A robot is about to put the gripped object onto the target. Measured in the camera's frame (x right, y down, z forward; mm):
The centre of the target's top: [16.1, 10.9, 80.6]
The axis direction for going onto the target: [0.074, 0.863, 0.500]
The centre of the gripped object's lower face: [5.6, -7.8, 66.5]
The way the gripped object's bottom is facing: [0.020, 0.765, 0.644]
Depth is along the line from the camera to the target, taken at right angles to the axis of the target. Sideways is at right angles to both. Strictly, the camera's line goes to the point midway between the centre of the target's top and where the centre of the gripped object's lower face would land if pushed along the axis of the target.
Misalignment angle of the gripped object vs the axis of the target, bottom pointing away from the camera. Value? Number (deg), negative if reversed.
10

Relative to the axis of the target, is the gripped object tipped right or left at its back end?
Right

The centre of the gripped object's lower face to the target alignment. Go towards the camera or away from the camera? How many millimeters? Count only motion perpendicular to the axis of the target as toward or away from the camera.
Away, 4 mm

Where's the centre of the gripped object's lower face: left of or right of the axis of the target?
Left
